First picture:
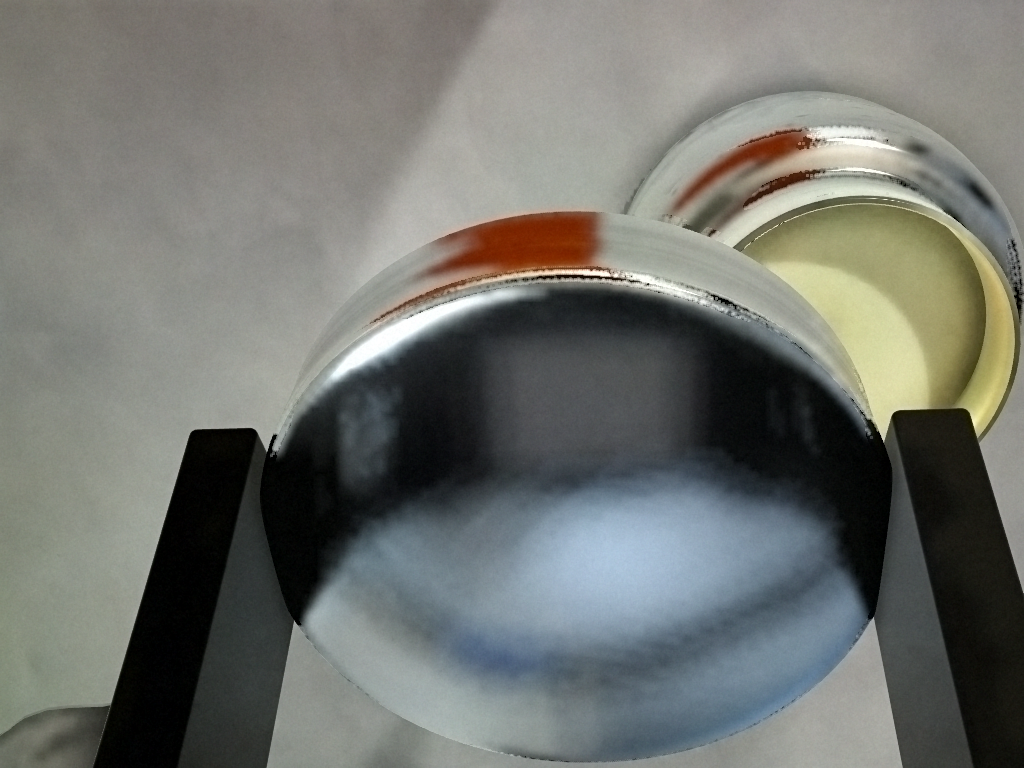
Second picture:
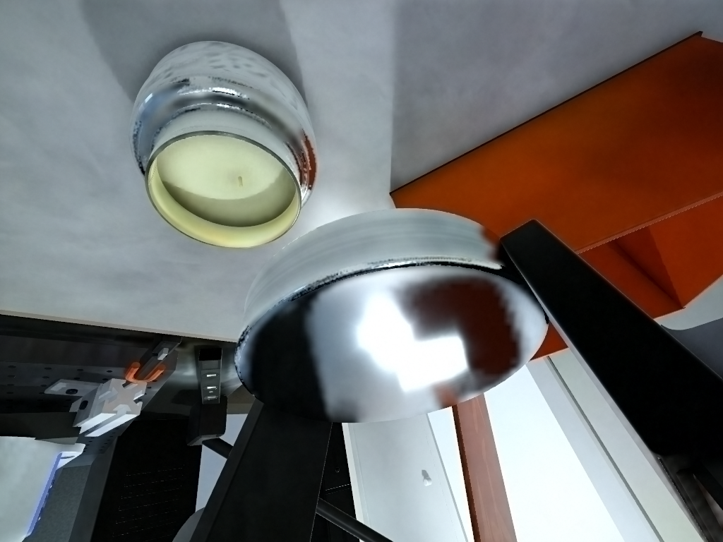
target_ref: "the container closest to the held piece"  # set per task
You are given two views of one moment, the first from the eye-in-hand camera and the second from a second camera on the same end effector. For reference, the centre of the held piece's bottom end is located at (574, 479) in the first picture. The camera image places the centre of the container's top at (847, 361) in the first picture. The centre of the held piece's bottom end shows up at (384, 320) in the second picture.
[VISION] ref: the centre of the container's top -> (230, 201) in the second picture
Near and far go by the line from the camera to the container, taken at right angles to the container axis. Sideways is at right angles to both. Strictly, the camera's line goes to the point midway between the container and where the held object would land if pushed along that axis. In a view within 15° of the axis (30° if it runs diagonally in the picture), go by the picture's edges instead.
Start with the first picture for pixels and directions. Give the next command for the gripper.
Swing the held piece's back end 3.5 deg to the right and 9.7 deg toward the viewer, pivoting on its leading end. Move the held piece 39 mm to the right and 29 mm away from the viewer. Then push it straight on.

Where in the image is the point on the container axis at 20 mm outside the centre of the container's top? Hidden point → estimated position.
(875, 405)

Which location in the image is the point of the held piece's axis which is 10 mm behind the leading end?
(572, 539)

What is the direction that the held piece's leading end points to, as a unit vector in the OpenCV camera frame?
[0.07, -0.53, 0.84]

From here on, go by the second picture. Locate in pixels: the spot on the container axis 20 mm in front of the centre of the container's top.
(227, 235)

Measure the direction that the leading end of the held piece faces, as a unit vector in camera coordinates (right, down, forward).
[-0.10, -0.70, 0.71]

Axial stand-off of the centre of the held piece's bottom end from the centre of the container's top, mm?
75 mm

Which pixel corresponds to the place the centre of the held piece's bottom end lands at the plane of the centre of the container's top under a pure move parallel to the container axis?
(336, 154)

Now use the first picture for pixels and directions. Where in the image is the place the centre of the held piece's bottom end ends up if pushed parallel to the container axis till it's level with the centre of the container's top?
(583, 285)

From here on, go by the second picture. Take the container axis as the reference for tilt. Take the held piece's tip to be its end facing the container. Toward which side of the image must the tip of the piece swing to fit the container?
Left

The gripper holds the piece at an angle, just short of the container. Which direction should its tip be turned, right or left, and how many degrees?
Left, 7.2 degrees
